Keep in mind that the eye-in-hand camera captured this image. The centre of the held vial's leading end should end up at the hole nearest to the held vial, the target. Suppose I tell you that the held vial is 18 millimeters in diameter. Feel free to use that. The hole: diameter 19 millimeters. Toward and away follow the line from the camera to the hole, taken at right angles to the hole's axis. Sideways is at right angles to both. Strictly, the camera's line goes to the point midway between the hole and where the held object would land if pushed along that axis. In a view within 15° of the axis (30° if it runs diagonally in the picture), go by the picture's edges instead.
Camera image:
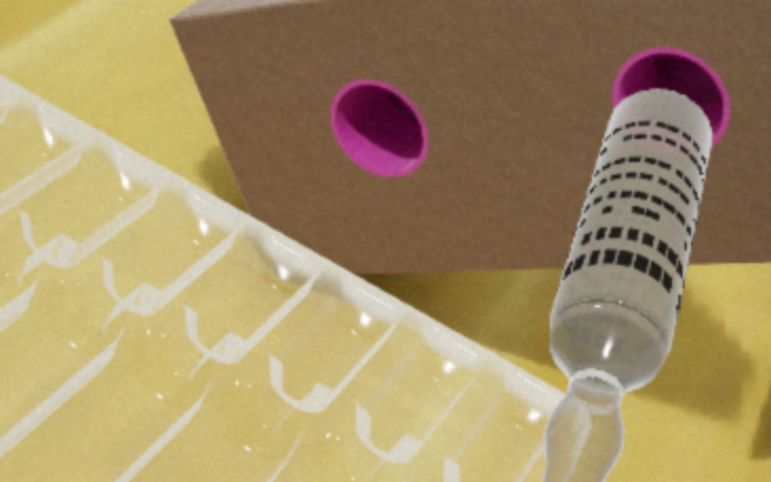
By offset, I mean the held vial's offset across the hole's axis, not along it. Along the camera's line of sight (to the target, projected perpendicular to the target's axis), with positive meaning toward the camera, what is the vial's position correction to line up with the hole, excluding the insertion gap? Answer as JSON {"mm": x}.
{"mm": 2.1}

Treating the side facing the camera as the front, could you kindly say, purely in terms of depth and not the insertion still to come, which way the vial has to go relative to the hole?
Toward the front

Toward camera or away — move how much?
2.1 mm toward the camera.

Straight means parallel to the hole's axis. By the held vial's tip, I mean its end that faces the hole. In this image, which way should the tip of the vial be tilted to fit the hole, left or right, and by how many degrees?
Right, 12 degrees

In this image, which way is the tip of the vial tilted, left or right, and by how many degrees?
Left, 12 degrees

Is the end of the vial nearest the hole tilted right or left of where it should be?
left

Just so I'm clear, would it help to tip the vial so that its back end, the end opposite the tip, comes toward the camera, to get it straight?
Yes

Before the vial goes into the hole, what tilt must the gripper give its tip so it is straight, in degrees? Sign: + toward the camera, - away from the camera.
-3°

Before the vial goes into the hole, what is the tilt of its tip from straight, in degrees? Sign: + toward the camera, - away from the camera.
+3°
